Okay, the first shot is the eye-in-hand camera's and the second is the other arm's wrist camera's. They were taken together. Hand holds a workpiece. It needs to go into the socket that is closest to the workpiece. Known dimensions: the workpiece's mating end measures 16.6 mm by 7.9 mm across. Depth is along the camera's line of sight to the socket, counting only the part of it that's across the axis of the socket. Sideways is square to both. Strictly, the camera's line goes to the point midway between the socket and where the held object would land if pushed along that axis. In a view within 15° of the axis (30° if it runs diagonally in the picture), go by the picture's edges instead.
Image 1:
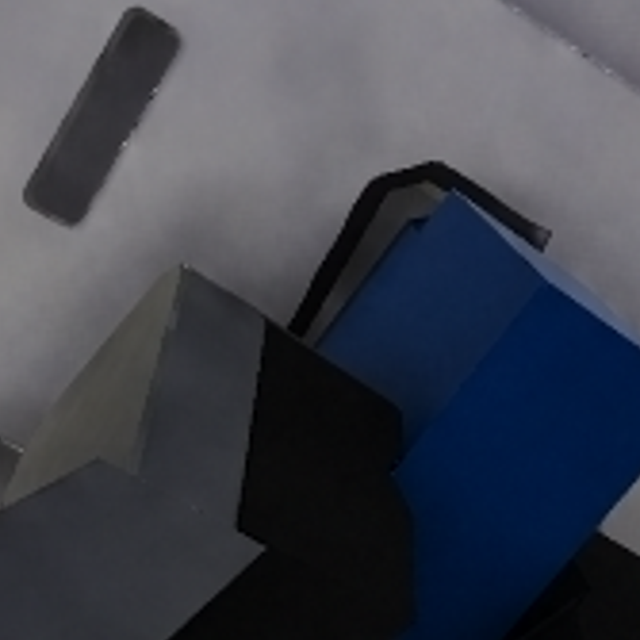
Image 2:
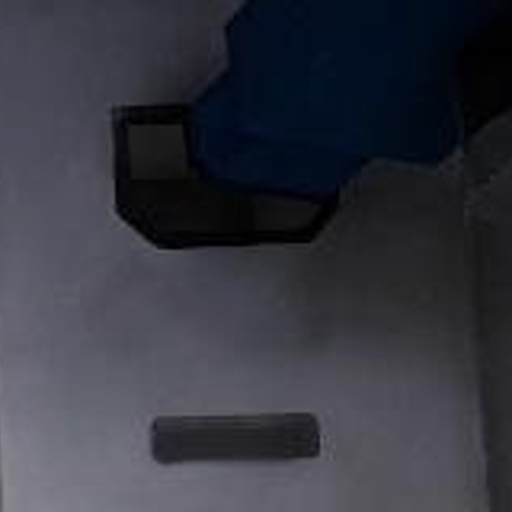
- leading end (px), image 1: (398, 314)
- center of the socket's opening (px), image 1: (404, 309)
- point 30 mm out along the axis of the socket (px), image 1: (500, 378)
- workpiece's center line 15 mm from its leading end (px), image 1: (447, 399)
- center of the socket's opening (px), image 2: (226, 174)
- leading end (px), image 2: (259, 161)
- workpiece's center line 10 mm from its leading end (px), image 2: (339, 86)
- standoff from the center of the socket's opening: 4.6 mm
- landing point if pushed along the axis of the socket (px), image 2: (231, 185)
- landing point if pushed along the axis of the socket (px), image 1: (388, 306)

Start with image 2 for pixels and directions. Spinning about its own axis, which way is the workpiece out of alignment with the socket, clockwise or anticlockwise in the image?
It's out clockwise.

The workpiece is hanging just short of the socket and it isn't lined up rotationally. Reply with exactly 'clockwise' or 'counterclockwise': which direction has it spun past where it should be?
clockwise

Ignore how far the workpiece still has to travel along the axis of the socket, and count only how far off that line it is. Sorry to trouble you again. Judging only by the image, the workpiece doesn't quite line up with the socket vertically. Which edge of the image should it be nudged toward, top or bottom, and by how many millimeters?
Top, 1.2 mm

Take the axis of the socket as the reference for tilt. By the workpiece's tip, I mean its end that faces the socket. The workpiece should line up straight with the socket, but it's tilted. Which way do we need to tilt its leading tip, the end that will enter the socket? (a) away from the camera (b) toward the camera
a

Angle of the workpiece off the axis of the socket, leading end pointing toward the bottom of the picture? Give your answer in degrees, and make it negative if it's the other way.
+1

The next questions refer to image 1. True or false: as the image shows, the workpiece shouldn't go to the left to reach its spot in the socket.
True

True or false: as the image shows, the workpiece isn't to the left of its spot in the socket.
False

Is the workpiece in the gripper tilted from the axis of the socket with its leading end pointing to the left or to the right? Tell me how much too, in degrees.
3 degrees left

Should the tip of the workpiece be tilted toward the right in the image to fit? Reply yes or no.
yes
